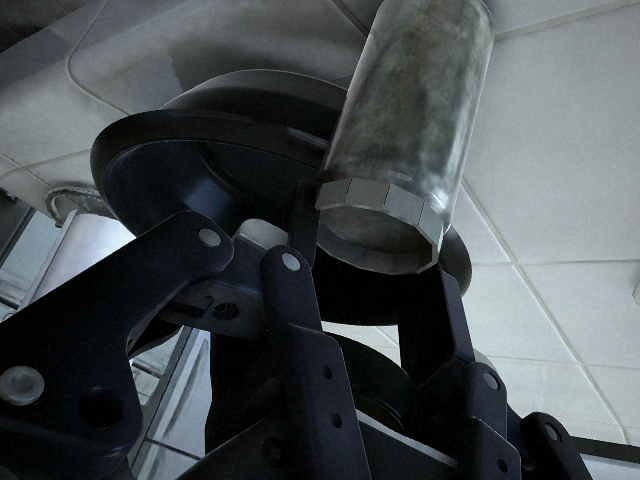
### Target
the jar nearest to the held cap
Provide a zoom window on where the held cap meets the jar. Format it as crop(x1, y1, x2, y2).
crop(200, 130, 550, 480)
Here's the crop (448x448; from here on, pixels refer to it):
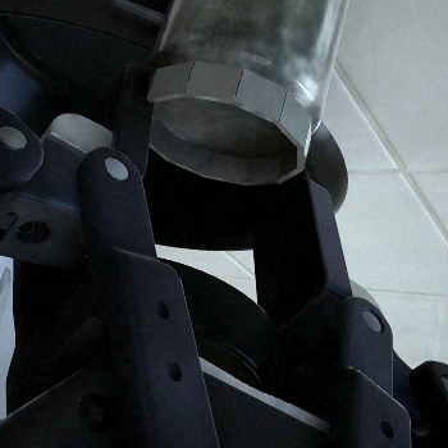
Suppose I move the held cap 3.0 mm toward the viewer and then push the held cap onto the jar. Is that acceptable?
Not yet. Swing the held cap's back end 12° away from the viewer, pivoting on its leading end. Then make that move, and guide it straight on.
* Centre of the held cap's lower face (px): (167, 315)
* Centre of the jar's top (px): (217, 143)
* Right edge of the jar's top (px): (303, 168)
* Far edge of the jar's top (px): (207, 178)
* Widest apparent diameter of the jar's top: 178 px
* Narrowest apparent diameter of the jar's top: 80 px
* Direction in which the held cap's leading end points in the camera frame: [0.29, -0.74, 0.60]
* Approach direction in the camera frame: [0.29, -0.85, 0.43]
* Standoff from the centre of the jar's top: 38.2 mm
